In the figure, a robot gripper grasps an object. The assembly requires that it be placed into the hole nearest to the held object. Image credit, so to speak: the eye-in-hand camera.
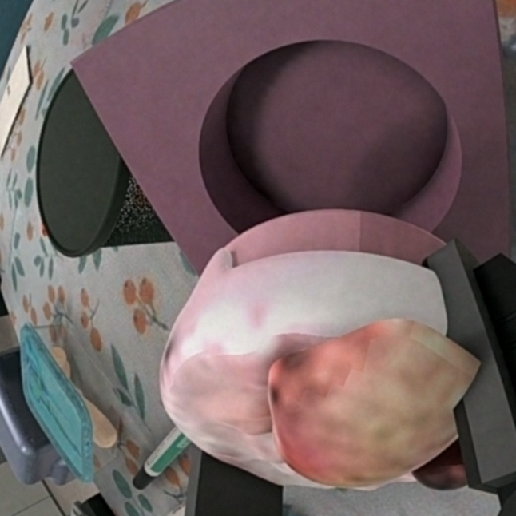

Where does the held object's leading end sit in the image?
[341, 320]
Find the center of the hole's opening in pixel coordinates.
[327, 171]
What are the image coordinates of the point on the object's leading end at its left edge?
[205, 305]
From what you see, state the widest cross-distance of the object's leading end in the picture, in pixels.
276
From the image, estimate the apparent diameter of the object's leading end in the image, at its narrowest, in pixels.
182
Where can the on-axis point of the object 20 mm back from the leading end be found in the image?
[336, 401]
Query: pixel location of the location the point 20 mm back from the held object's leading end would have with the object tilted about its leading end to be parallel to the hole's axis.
[334, 400]
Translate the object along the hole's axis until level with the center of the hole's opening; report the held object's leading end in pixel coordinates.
[349, 225]
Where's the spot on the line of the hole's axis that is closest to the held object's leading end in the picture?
[310, 261]
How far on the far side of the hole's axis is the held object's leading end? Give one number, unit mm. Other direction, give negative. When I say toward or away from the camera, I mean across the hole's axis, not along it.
16.4
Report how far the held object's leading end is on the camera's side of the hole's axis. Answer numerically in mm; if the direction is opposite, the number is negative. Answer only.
-16.4
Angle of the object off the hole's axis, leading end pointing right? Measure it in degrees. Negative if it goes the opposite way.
-1
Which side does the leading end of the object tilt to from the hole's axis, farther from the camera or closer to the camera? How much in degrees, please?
1 degree closer
